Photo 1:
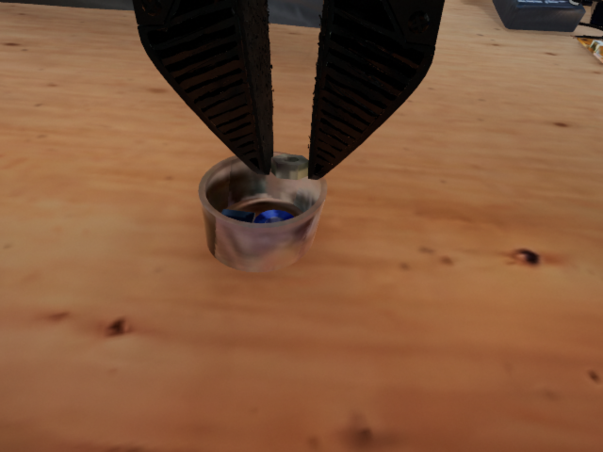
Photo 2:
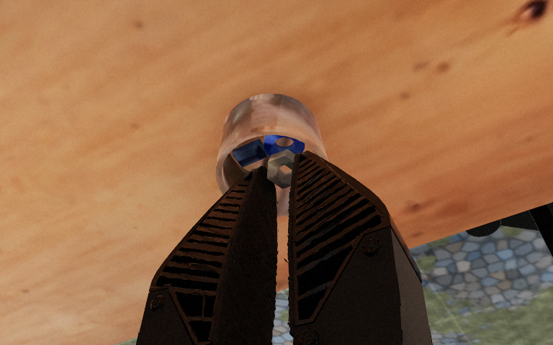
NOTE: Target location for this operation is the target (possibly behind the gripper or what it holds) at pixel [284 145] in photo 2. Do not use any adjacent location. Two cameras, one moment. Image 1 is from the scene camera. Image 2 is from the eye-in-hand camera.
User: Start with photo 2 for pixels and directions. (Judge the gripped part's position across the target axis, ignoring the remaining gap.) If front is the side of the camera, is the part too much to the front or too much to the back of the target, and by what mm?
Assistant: Too much to the front, 6 mm.

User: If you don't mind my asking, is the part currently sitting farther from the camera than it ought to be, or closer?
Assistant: closer

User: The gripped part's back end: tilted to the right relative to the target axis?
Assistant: No

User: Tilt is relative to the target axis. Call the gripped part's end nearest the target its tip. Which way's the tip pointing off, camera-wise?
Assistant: Away from the camera.

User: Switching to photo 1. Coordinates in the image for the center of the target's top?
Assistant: (275, 224)

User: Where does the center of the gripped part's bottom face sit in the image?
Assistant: (289, 173)

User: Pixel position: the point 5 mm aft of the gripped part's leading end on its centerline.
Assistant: (290, 159)

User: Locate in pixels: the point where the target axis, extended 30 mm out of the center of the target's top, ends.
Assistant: (277, 152)

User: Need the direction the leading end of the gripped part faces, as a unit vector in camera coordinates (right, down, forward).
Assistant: [-0.06, 0.89, 0.44]

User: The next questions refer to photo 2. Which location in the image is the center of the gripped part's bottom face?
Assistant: (286, 165)

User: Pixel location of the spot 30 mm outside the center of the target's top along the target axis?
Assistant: (283, 201)

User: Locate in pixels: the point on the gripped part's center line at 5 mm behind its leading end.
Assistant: (283, 172)

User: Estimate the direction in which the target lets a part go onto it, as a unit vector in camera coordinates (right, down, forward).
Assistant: [0.02, -0.68, 0.74]

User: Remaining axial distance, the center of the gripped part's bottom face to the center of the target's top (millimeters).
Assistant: 19 mm

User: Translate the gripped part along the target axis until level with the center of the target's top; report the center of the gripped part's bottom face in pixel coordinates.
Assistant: (286, 132)

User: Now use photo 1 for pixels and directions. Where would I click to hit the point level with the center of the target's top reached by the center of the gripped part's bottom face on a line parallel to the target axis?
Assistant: (287, 215)

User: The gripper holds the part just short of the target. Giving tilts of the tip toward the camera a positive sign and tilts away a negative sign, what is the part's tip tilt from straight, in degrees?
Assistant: +16°

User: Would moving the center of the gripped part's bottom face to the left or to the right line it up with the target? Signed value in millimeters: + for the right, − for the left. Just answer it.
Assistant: -4

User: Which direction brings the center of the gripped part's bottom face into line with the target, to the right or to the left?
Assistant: Left
